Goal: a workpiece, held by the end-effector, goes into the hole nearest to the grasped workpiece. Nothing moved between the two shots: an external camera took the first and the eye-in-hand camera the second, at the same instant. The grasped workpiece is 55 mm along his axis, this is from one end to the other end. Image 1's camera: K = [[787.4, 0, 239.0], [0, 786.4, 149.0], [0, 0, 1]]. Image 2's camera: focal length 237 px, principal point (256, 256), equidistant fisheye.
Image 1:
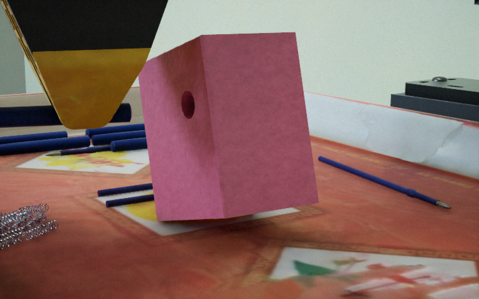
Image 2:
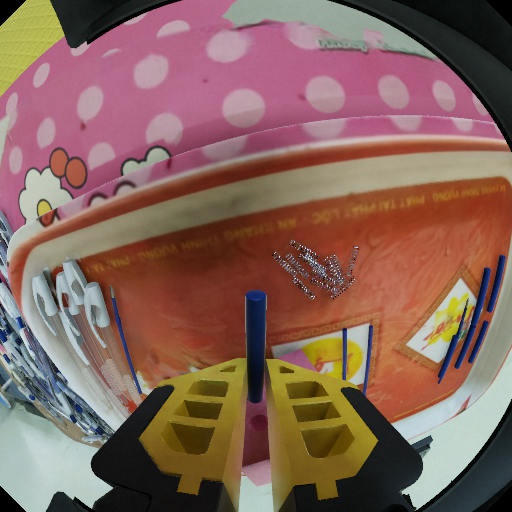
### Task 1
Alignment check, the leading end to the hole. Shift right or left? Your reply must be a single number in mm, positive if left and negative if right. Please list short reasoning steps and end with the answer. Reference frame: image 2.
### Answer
Leading end at (255, 397), hole at (259, 422)
Gap along the axis ≈ 21.5 mm
Pushed straight in, it lands at (264, 419)
Its miss has a component of 5.8 px right
Scale that way ≈ 1.97 px/mm
Offset = 5.8 / 1.97 = 2.9 mm
=> 2.9
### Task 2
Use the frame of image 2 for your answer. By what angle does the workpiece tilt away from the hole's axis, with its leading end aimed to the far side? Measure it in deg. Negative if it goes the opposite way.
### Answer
4
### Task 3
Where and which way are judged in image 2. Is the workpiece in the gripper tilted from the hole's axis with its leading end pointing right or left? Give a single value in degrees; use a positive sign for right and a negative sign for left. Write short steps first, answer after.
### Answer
Leading end at (255, 397)
50 mm back along its center line: (255, 307)
If it were straight, that would be at (223, 308)
The difference has a component of 30.3 px right
At about 3.1 px/mm, that's 30.3 / 3.1 = 9.8 mm
Its tail end leans asin(9.8 / 50) = 11° that way, so its leading end points left
=> -11
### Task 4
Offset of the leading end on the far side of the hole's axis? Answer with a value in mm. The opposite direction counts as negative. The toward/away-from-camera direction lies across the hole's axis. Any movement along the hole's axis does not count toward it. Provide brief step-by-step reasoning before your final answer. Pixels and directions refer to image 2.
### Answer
Image 2: leading end at (255, 397), hole at (259, 422)
Image 1: leading end at (130, 112), hole at (187, 104)
Let g be the gap along the axis, d the offset away from image 2's camera, and s the offset to the right in image 2
s ≈ 2.9 mm
In image 2 it looks 11.5 mm out along the axis: 0.51 g + 0.86 d - 0.02 s = 11.5
In image 1 it looks 20.4 mm out along the axis: 0.89 g - 0.07 d + 0.45 s = 20.4
Solving: g = 21.5 mm, d = 0.7 mm
=> 0.7
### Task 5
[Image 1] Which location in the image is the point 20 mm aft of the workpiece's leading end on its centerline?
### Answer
(72, 114)
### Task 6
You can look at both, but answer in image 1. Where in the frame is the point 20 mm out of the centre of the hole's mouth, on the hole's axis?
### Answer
(137, 108)
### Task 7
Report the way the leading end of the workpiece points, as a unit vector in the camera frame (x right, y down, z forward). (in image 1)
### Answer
[0.94, -0.06, 0.33]
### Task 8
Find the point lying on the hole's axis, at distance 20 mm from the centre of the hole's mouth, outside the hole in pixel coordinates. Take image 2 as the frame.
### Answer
(250, 402)
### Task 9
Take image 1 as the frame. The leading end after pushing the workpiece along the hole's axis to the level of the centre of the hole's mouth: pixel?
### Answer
(184, 107)
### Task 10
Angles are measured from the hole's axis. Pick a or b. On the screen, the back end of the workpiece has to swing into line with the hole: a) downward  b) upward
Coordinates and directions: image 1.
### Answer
a
